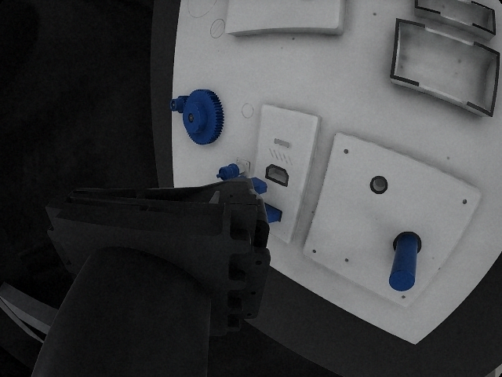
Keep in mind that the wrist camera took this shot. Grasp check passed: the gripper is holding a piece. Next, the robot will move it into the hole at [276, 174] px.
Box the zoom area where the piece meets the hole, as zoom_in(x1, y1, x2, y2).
zoom_in(230, 130, 330, 230)
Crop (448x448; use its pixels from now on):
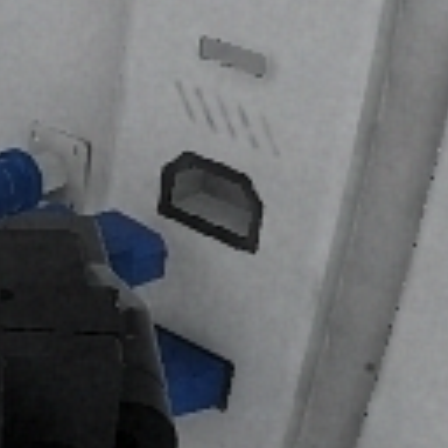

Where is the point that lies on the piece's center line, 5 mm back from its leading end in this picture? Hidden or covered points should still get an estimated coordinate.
(115, 246)

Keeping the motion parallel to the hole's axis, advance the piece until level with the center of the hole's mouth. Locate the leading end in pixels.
(176, 222)

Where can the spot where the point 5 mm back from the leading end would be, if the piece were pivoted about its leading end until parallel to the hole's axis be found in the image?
(118, 248)

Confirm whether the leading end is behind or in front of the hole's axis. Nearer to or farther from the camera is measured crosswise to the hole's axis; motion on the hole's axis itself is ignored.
behind

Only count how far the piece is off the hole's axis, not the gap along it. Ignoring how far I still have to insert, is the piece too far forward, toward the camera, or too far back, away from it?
It's too far back.

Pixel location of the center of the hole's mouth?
(210, 199)

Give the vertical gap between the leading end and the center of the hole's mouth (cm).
1.29

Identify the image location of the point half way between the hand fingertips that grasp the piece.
(55, 258)

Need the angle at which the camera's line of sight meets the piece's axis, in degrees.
50

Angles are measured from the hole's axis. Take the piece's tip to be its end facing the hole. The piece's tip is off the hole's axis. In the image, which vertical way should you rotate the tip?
Up

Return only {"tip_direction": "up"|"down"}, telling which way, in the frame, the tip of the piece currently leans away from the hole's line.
{"tip_direction": "down"}

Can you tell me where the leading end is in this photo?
(135, 240)

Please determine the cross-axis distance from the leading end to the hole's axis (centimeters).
1.00
